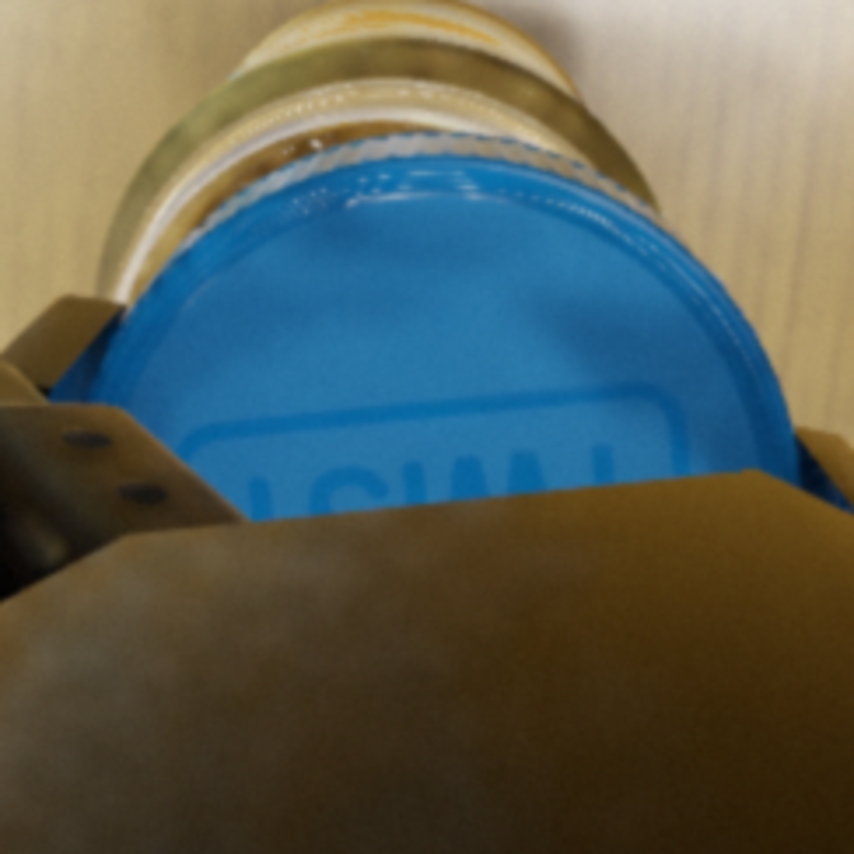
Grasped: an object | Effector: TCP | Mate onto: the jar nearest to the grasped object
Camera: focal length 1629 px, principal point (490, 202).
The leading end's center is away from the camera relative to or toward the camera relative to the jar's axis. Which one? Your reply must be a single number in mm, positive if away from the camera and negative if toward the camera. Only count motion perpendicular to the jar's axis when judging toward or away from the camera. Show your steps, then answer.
Leading end at (435, 466), jar at (386, 387)
Gap along the axis ≈ 9.7 mm
Pushed straight on, it lands at (434, 436)
Its miss has a component of 48.1 px away from the camera
Scale that way ≈ 8.47 px/mm
Offset = 48.1 / 8.47 = 5.7 mm
Final answer: +5.7

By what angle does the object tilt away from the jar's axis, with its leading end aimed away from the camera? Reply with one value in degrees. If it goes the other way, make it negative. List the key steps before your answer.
Leading end at (435, 466)
10 mm back along its center line: (435, 494)
If it were straight, that would be at (435, 500)
The difference has a component of 5.8 px toward the camera
At about 9.34 px/mm, that's 5.8 / 9.34 = 0.6 mm
Its back end leans asin(0.6 / 10) = 3° that way, so its leading end points away from the camera
Final answer: +3

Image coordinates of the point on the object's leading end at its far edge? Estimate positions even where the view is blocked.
(426, 785)

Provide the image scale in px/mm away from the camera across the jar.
8.5

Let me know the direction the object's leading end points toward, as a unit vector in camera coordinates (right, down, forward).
[-0.04, -0.13, 0.99]
